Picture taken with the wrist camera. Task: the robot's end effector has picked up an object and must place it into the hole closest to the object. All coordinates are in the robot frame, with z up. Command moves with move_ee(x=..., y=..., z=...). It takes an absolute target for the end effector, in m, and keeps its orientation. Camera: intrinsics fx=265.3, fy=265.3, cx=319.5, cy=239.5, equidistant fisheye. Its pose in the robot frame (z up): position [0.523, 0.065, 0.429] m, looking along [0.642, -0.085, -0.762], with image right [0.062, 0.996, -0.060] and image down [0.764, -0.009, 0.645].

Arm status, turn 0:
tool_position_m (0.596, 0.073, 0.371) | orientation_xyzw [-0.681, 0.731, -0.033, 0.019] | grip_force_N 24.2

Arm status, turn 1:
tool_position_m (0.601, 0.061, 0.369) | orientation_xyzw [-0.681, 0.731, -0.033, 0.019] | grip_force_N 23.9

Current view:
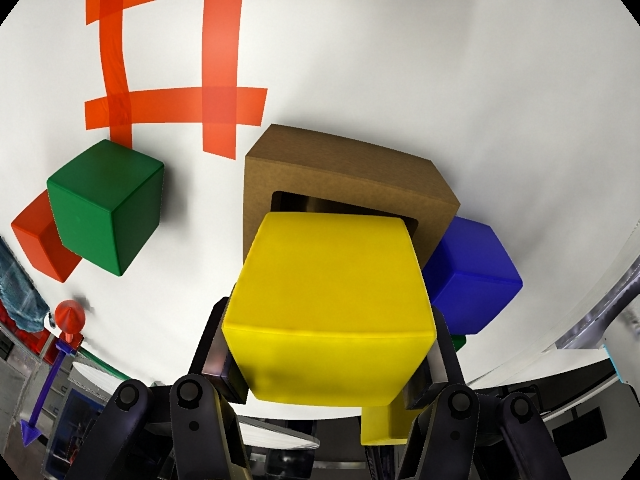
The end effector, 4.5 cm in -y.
move_ee(x=0.601, y=0.016, z=0.369)

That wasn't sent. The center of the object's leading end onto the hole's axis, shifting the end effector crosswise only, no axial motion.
move_ee(x=0.600, y=0.061, z=0.369)

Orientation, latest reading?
[-0.681, 0.731, -0.033, 0.019]
